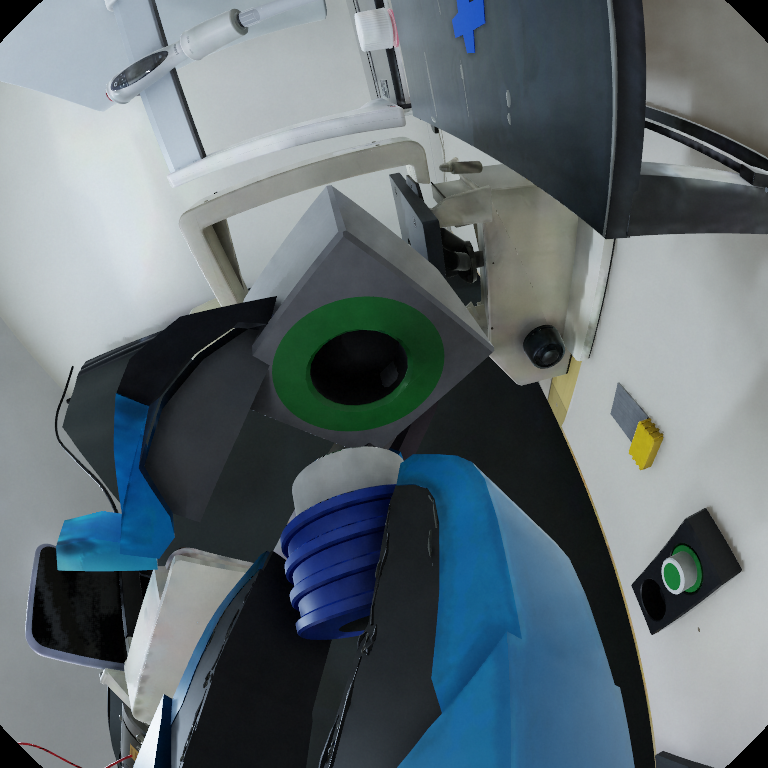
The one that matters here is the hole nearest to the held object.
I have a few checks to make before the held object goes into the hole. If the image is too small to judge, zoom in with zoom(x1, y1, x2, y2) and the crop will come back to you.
zoom(150, 310, 480, 640)
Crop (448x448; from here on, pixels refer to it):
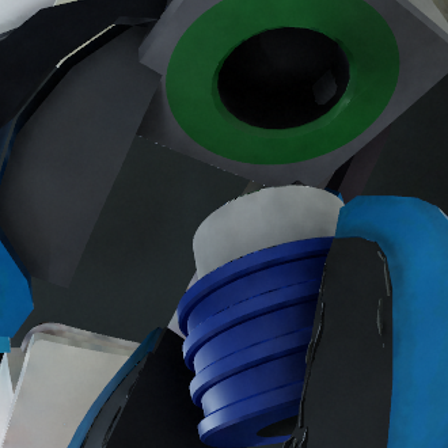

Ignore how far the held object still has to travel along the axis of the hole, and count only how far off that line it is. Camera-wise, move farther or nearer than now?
Nearer

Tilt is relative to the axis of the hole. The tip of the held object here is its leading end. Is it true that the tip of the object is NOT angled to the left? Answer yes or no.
no

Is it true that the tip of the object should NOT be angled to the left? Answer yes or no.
yes

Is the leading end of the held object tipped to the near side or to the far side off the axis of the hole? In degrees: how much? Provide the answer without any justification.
1 degree to the near side
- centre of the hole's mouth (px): (285, 87)
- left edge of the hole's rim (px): (215, 100)
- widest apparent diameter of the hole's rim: 141 px
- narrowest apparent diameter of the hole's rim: 106 px
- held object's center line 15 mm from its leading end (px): (289, 297)
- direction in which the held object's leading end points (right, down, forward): [-0.28, -0.66, 0.70]
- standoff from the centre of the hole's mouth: 35.8 mm
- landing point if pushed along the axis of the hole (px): (251, 112)
